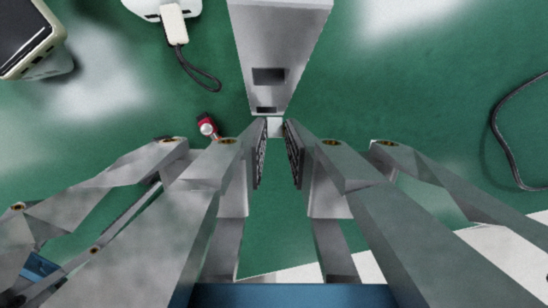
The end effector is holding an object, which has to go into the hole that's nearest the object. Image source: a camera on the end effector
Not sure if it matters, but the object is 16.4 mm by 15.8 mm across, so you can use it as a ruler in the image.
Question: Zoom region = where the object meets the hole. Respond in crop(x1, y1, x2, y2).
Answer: crop(210, 80, 310, 180)
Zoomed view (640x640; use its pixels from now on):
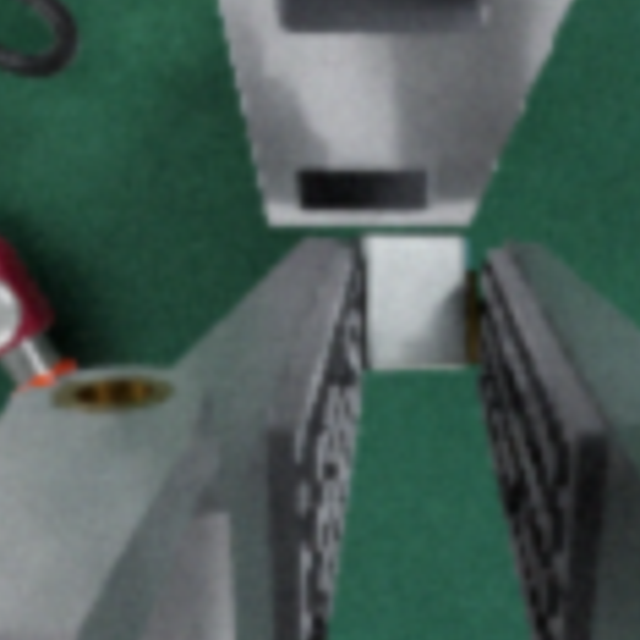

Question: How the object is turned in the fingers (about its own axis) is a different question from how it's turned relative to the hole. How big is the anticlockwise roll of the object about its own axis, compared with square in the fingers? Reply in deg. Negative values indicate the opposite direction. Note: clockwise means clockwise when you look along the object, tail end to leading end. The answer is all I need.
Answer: -25

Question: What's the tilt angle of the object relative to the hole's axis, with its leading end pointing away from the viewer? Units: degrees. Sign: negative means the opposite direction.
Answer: -10

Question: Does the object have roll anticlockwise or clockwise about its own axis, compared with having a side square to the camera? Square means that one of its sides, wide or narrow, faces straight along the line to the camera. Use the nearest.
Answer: Clockwise

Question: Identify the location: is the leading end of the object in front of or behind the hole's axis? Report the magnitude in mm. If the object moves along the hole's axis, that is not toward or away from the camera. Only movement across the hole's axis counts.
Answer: Can't tell exactly from this view: probably between 11.0 mm in front and 1.0 mm in front. I'd look again from closer, or from another side.

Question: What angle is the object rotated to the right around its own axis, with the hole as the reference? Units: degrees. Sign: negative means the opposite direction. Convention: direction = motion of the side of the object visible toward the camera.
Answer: +20

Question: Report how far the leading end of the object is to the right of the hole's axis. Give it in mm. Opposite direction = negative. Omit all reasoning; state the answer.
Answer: +4.3

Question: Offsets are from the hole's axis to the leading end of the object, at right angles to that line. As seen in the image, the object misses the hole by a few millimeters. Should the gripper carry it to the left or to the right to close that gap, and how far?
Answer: To the left, 4.3 mm
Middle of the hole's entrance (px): [366, 192]
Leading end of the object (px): [398, 238]
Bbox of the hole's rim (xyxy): [294, 168, 441, 212]
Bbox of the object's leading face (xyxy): [321, 231, 480, 244]
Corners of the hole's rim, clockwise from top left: [294, 168], [441, 169], [428, 212], [299, 212]
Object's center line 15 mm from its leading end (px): [401, 351]
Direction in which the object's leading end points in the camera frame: [-0.03, -0.99, -0.13]
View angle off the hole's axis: 72 degrees

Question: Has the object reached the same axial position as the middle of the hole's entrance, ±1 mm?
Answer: No
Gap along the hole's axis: 7.3 mm
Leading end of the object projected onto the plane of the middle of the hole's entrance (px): [397, 184]
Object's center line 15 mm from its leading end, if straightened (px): [400, 350]
